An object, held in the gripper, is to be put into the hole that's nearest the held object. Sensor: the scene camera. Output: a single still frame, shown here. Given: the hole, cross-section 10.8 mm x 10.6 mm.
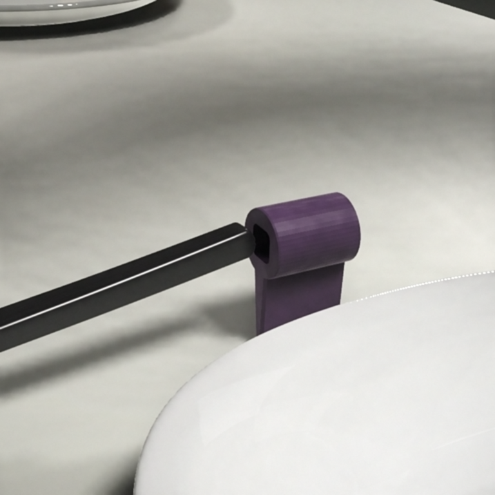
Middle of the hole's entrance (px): (261, 243)
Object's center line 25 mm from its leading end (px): (177, 264)
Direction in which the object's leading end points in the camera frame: [0.85, -0.33, 0.41]
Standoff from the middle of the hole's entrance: 3.4 mm
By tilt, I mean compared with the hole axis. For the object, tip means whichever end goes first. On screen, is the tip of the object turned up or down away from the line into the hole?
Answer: up
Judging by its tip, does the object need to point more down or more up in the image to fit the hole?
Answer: down
